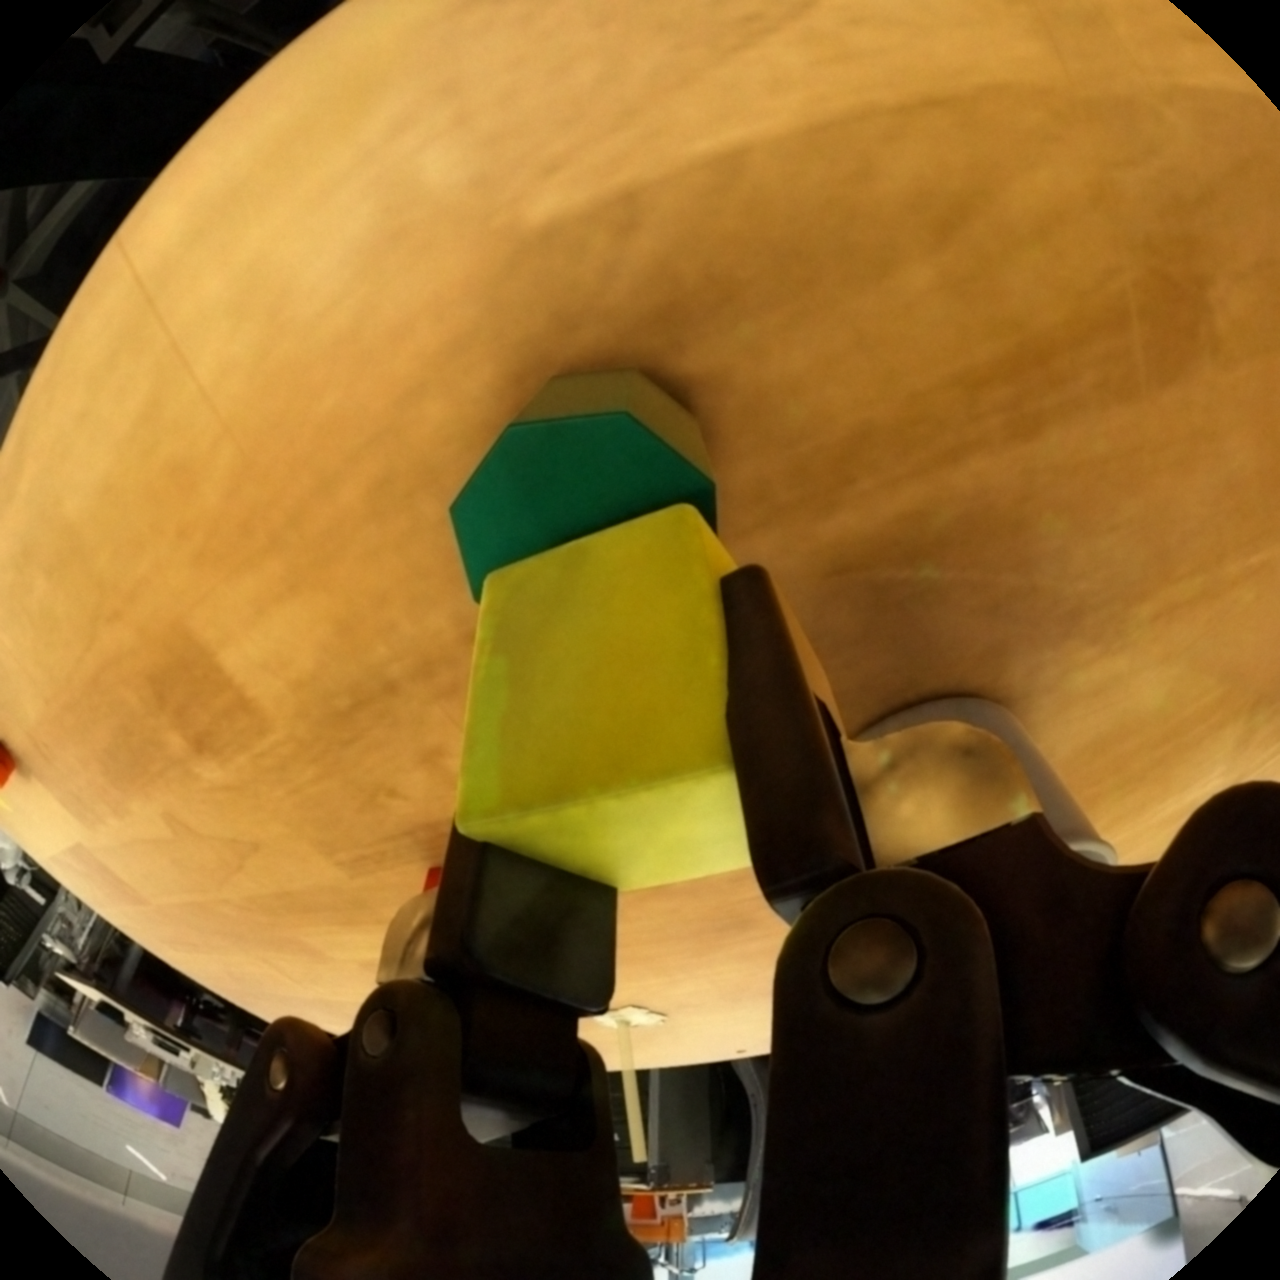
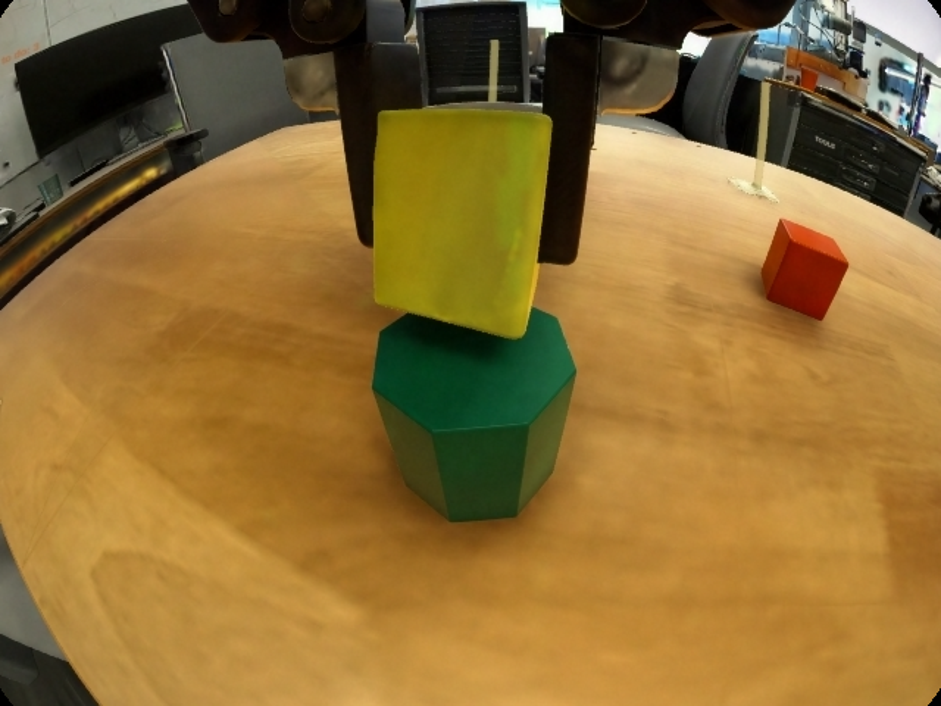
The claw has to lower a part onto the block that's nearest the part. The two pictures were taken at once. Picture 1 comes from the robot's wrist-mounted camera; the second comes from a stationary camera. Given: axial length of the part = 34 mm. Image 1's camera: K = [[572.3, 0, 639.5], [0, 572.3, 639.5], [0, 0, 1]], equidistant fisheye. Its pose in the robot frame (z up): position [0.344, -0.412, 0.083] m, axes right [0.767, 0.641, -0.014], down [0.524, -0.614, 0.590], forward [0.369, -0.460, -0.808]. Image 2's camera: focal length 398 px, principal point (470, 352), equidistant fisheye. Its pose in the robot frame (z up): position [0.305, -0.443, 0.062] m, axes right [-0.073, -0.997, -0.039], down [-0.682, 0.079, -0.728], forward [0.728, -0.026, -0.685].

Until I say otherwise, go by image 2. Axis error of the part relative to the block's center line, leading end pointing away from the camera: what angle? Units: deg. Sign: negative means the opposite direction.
-13
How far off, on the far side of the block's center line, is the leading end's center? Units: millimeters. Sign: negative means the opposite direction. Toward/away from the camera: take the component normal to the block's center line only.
9
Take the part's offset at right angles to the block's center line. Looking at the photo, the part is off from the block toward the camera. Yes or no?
No
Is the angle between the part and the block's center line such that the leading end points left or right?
left
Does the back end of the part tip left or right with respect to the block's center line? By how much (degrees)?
right, 7 degrees
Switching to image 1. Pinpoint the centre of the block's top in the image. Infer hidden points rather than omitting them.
(584, 546)
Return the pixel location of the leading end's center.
(640, 602)
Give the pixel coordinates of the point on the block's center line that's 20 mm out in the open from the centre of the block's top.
(567, 628)
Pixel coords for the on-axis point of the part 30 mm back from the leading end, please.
(663, 809)
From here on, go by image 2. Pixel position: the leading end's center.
(461, 293)
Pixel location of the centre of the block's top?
(471, 348)
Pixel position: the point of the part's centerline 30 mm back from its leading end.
(471, 138)
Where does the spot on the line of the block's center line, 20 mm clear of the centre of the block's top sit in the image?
(466, 255)
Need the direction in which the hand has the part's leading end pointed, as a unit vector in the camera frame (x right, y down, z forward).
[-0.07, 0.86, 0.50]
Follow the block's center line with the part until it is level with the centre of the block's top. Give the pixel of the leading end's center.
(463, 318)
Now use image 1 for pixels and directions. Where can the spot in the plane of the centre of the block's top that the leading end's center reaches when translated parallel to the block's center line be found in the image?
(641, 579)
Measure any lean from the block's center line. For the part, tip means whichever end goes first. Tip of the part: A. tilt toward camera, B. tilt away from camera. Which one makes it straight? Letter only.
B
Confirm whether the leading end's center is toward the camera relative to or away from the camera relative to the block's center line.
away
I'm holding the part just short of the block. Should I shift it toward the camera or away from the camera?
I should shift it toward the camera.
